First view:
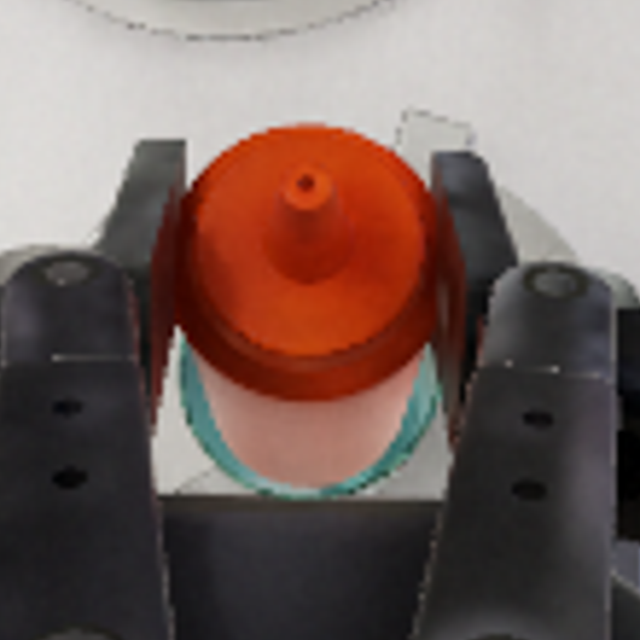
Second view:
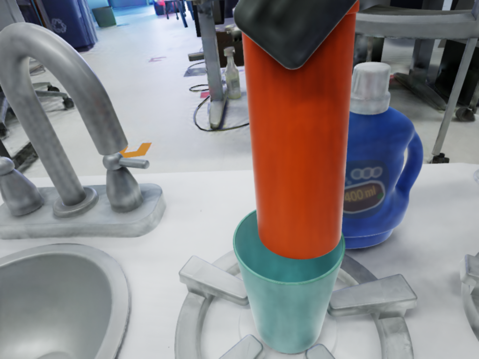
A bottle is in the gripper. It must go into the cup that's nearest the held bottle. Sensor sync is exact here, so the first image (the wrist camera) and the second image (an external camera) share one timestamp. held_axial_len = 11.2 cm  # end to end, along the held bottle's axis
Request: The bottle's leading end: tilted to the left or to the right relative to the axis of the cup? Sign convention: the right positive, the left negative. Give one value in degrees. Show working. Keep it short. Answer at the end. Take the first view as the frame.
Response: Leading end at [308, 387]
50 mm back along its center line: [308, 323]
If it were straight, that would be at [274, 332]
The difference has a component of 33.4 px to the right
At about 6.86 px/mm, that's 33.4 / 6.86 = 4.9 mm
Its tail end leans asin(4.9 / 50) = 6° that way, so its leading end points to the left
Answer: -6

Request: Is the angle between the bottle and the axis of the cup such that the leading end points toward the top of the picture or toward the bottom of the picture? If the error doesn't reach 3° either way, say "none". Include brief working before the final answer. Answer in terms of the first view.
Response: Leading end at [308, 387]
50 mm back along its center line: [308, 323]
If it were straight, that would be at [274, 332]
The difference has a component of 9.3 px toward the top of the picture
At about 6.84 px/mm, that's 9.3 / 6.84 = 1.4 mm
Its tail end leans asin(1.4 / 50) = 2° that way, so its leading end points toward the bottom of the picture
Answer: none

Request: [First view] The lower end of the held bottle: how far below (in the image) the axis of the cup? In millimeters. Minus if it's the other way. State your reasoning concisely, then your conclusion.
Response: Leading end at [308, 387], cup at [308, 364]
Gap along the axis ≈ 3.5 mm
Pushed straight in, it lands at [310, 390]
Its miss has a component of 26.5 px toward the bottom of the picture
Scale that way ≈ 5.55 px/mm
Offset = 26.5 / 5.55 = 4.8 mm
Answer: 4.8
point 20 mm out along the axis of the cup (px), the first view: [297, 343]
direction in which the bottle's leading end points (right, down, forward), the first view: [-0.01, 0.37, 0.93]
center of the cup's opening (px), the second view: [287, 237]
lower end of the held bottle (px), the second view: [298, 232]
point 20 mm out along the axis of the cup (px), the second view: [287, 202]
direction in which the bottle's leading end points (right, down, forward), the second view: [0.10, 0.87, 0.49]
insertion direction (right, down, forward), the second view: [0.09, 0.82, 0.57]
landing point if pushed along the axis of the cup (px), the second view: [298, 237]

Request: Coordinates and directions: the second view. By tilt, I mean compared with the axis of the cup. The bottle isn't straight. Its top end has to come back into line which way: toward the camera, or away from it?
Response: toward
